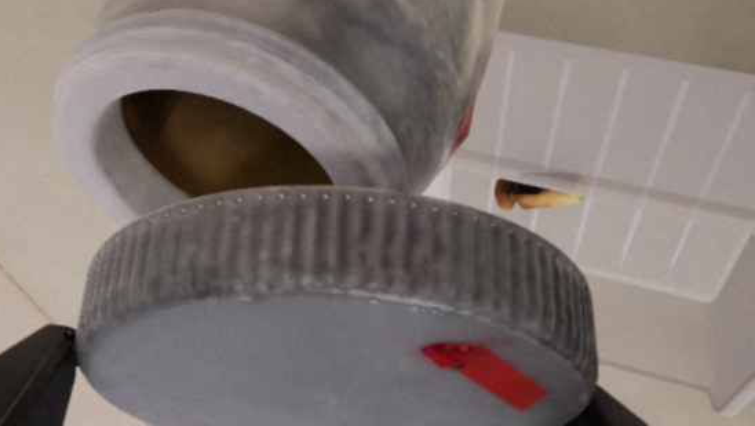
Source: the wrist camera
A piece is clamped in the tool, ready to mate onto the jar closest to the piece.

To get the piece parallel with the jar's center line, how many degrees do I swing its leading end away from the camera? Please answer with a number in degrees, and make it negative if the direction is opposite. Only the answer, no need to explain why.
2
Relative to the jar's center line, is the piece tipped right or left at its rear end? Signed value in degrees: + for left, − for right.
-18
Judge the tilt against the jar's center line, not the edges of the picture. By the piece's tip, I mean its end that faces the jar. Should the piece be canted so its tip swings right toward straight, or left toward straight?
Right
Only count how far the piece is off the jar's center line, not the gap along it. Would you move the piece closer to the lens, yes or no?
No
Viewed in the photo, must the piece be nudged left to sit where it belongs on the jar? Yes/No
Yes
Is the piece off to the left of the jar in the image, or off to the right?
It's off to the right.
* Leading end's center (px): (336, 310)
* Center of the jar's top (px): (212, 193)
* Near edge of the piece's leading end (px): (426, 192)
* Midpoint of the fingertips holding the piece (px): (334, 357)
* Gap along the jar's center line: 12 mm
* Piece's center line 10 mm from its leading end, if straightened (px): (302, 396)
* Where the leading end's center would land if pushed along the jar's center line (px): (371, 221)
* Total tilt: 18°
